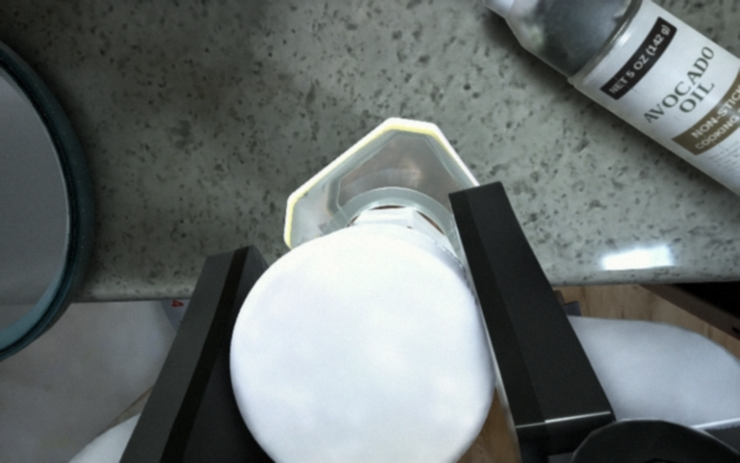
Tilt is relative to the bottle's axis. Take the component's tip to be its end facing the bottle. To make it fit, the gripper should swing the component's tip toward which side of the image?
Left

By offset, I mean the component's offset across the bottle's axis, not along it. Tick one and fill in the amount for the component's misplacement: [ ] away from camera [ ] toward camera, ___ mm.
Away from camera, 3 mm

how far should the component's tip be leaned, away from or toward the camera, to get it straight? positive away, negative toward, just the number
-7°

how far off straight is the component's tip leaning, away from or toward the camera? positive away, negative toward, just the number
+7°
